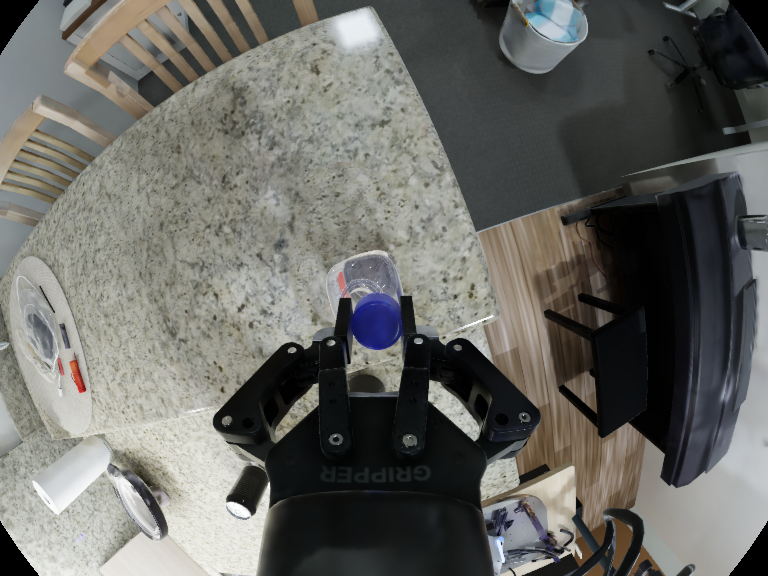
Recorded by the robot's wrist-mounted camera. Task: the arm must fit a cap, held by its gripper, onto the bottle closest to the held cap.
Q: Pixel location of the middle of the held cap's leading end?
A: (377, 315)
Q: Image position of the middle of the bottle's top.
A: (360, 306)
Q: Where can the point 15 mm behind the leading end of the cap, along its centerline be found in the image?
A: (377, 322)
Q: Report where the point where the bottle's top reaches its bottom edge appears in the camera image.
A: (360, 325)
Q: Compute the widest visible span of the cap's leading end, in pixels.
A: 48
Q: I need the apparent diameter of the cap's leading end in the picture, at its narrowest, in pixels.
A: 46
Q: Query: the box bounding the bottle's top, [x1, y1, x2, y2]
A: [341, 288, 379, 325]
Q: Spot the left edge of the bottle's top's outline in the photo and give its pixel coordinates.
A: (341, 306)
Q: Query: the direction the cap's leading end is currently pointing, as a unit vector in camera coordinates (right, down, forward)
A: [0.00, -0.20, 0.98]
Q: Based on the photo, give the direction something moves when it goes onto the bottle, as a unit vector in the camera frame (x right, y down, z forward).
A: [0.00, -0.15, 0.99]
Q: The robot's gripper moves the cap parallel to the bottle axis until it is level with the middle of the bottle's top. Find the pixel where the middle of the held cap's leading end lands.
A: (378, 312)
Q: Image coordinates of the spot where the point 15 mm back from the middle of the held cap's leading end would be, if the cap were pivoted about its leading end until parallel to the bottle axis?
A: (377, 321)
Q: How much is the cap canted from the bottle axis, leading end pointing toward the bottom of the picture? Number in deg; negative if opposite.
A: -2.9
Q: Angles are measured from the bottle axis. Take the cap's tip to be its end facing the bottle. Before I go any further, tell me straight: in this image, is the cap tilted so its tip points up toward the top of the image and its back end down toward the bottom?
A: Yes
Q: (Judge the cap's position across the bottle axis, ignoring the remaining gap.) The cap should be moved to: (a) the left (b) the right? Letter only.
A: a
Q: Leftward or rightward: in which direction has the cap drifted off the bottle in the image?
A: Rightward
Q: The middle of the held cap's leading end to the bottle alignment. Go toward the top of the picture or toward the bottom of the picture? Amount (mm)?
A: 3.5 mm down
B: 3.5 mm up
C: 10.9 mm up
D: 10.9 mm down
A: B
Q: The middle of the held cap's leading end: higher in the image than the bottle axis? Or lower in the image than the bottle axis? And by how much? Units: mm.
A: 3.5 mm lower
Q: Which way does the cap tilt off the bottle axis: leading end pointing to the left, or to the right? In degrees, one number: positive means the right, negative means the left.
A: 0.3
